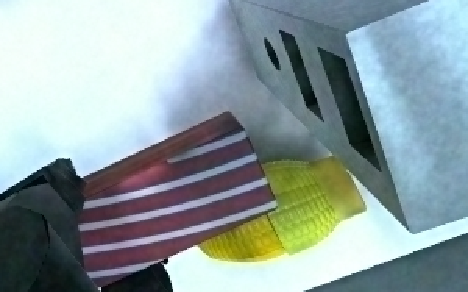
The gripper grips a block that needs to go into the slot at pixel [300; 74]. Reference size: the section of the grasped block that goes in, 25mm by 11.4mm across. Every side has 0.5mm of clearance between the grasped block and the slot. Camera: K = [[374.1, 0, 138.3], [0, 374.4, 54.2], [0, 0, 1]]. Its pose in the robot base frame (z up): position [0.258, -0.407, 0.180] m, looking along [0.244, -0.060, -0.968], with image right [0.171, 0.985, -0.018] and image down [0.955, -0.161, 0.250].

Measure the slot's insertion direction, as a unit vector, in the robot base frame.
[-0.24, 0.97, 0.00]
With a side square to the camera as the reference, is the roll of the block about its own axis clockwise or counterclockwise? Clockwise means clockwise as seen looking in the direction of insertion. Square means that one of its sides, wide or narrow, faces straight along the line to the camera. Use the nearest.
Clockwise
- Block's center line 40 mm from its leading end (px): (115, 220)
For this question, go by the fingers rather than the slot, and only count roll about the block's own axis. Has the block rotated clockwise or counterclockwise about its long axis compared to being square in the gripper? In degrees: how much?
Counterclockwise, 0.1 degrees
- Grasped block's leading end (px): (254, 157)
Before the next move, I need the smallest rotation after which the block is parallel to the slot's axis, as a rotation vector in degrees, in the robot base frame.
[4, 1, -2]
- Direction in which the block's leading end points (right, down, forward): [0.90, -0.43, -0.05]
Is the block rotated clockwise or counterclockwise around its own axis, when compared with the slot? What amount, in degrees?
Clockwise, 1.3 degrees
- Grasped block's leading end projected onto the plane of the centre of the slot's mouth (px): (334, 127)
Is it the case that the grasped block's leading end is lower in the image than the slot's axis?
Yes
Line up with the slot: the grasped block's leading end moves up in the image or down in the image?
Up
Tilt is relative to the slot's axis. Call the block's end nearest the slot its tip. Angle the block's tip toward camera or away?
toward
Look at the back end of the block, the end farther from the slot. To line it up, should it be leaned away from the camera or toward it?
Away
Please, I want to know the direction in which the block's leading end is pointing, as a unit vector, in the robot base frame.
[-0.27, 0.96, -0.08]
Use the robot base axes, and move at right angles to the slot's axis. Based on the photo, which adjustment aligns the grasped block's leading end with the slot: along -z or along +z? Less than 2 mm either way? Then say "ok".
-z
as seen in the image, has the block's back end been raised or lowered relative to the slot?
it's been lowered.
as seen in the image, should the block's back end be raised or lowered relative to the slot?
it should be raised.
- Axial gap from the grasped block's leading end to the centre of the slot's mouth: 21.1 mm
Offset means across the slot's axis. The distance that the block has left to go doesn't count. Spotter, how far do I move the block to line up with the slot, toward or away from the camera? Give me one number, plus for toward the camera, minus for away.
-6.3 mm
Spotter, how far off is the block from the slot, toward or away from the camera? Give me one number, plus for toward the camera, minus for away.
+6.3 mm
